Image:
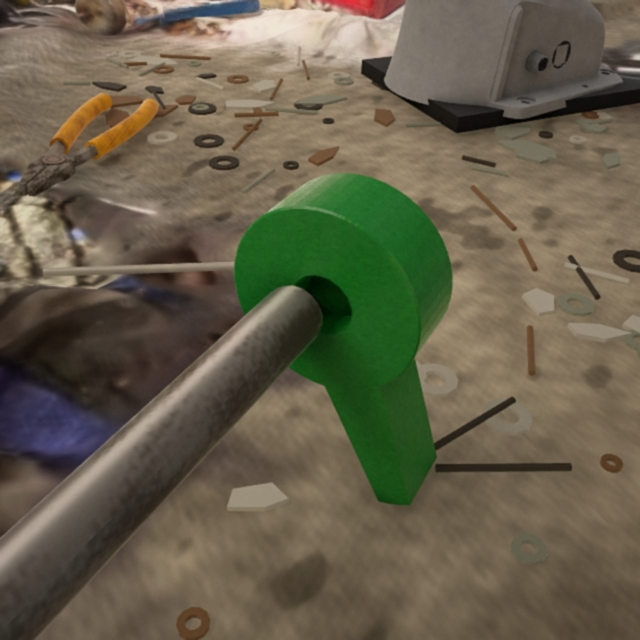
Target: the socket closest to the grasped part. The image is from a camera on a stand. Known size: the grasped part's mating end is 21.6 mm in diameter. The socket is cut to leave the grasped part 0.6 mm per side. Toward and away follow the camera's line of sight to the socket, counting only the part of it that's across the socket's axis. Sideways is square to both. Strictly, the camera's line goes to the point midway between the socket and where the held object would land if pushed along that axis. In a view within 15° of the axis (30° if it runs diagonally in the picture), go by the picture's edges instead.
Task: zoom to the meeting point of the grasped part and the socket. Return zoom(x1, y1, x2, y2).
zoom(170, 220, 450, 500)
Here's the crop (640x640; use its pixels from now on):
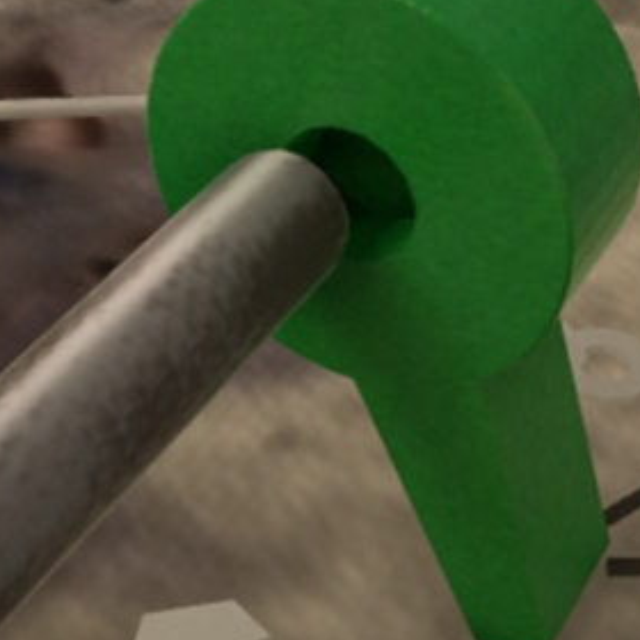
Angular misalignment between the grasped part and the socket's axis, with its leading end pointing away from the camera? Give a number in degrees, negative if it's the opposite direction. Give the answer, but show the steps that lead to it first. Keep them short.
If it were straight, the grasped part would be seen about 45° from end-on
It's seen about 46° from end-on
Its back end leans 46 - 45 = 1° further from the camera, so its leading end points nearer to the camera
Final answer: -1
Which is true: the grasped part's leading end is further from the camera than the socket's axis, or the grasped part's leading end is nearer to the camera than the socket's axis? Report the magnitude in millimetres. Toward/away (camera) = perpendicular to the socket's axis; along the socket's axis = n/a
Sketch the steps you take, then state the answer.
Leading end at (292, 207), socket at (345, 195)
Gap along the axis ≈ 0.8 mm
Pushed straight in, it lands at (294, 204)
Its miss has a component of 42.3 px further from the camera
Scale that way ≈ 4.79 px/mm
Offset = 42.3 / 4.79 = 8.8 mm
Final answer: 8.8 mm further
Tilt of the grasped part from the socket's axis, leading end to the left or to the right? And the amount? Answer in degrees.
0 deg
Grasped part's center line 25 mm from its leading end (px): (200, 297)
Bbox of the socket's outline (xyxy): [279, 125, 415, 261]
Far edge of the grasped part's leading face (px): (259, 240)
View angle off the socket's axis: 43 deg
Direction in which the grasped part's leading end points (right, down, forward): [0.49, -0.52, 0.70]
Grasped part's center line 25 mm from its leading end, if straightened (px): (202, 295)
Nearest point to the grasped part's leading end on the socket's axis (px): (343, 198)
